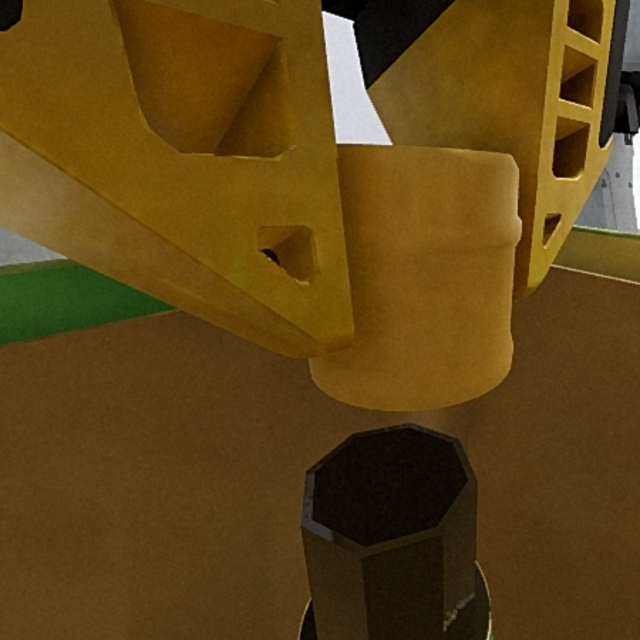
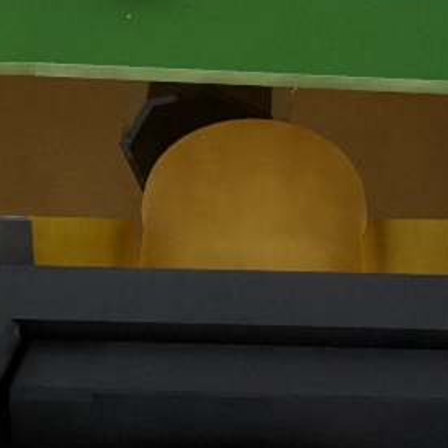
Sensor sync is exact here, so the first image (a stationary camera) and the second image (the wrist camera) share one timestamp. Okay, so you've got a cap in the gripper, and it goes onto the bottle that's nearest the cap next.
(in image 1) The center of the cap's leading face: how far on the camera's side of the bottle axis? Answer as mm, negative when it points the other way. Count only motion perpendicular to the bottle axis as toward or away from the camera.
-9
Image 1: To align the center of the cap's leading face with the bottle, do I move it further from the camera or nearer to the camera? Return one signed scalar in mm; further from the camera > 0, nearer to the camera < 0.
-9
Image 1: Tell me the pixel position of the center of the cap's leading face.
(415, 355)
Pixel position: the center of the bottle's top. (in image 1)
(391, 475)
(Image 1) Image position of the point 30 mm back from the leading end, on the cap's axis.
(413, 177)
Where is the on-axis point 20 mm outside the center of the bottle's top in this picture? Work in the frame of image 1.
(385, 366)
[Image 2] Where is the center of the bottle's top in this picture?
(204, 154)
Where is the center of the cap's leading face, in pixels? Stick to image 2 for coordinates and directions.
(254, 205)
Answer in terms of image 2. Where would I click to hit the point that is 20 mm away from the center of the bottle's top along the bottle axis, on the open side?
(194, 238)
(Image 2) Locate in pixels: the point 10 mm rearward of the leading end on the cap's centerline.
(252, 252)
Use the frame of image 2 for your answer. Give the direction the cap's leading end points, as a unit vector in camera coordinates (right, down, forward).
[0.04, -0.69, 0.73]
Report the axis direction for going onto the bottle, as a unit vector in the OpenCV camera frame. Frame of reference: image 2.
[0.07, -0.69, 0.72]
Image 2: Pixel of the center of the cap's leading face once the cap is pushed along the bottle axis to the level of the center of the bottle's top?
(258, 135)
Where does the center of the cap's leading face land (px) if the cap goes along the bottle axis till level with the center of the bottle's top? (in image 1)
(417, 436)
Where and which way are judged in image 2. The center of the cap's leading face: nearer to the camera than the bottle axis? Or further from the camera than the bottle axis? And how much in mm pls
Nearer, 5 mm
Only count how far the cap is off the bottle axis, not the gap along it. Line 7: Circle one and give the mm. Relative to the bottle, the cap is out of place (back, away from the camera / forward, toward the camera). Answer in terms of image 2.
Forward, toward the camera, 5 mm
